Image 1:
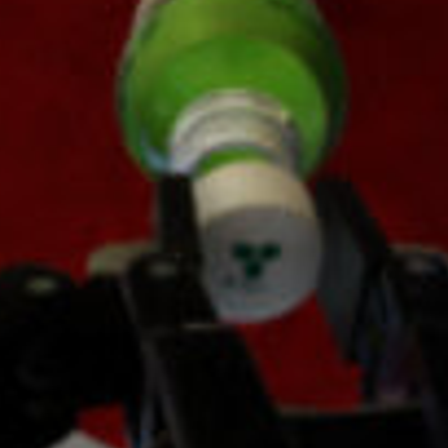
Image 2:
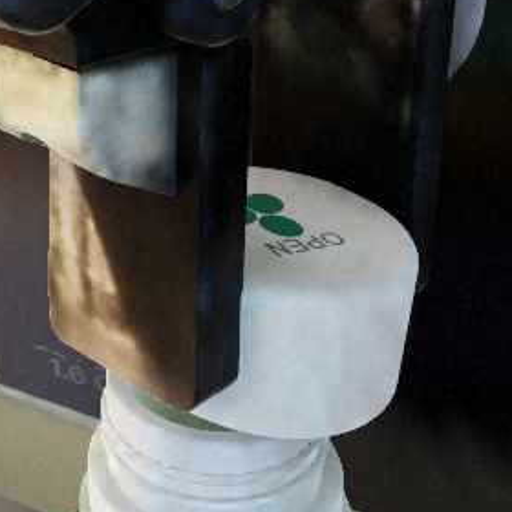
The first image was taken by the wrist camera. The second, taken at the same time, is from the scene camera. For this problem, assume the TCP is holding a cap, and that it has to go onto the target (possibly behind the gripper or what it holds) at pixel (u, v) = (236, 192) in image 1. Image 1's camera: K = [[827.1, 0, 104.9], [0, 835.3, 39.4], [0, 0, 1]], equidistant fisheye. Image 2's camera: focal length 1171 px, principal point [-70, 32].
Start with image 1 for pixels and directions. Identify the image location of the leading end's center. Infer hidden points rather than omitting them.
[243, 219]
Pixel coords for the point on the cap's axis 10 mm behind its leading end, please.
[249, 245]
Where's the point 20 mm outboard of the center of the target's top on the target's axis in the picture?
[238, 239]
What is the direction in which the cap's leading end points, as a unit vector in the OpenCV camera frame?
[0.02, -0.34, 0.94]
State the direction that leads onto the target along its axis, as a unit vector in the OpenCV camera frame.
[0.12, -0.29, 0.95]
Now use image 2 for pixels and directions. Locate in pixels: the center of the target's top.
[212, 370]
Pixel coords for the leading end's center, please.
[255, 356]
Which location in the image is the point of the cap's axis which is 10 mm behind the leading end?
[266, 280]
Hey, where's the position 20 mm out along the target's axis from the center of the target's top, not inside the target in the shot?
[213, 221]
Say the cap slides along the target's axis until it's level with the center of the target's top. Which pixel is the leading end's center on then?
[254, 382]
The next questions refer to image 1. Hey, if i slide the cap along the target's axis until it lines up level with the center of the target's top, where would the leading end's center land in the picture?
[243, 212]
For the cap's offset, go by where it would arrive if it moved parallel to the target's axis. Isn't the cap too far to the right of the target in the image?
Yes
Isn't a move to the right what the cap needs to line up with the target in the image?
No
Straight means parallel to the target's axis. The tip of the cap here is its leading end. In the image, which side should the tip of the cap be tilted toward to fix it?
Right
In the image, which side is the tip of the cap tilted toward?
Left
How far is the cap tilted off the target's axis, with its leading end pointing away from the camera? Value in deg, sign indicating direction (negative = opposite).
-4
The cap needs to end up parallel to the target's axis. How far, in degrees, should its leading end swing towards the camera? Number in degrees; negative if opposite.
-4
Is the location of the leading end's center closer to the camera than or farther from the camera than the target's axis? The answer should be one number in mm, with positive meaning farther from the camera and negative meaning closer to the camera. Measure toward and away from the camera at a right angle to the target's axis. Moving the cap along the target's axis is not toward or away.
4.8
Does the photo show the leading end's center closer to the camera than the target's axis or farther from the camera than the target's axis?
Farther
